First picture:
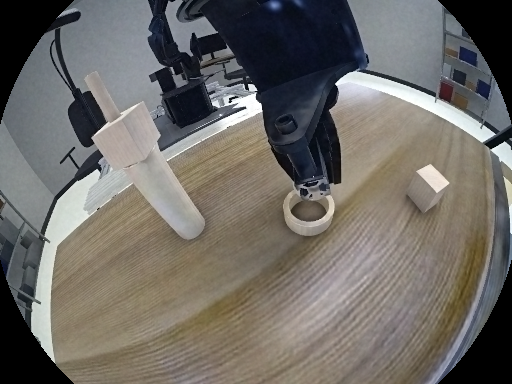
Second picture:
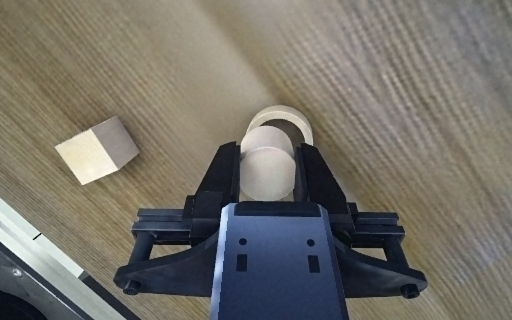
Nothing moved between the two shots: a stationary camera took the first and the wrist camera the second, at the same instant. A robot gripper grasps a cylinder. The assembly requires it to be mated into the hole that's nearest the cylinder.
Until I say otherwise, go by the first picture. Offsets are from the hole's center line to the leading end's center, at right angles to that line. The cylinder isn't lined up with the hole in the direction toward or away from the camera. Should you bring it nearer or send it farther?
Nearer
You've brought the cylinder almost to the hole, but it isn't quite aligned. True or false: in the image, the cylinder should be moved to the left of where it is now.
True
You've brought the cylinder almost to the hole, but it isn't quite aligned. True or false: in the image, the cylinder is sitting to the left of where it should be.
False
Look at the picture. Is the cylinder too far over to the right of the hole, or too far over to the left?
right
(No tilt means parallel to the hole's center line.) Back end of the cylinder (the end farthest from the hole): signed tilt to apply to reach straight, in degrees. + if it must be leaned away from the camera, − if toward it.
6.8°
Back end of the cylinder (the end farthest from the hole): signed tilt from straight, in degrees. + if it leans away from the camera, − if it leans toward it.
-6.8°
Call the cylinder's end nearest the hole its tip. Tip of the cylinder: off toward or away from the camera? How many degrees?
Away, 6.8°
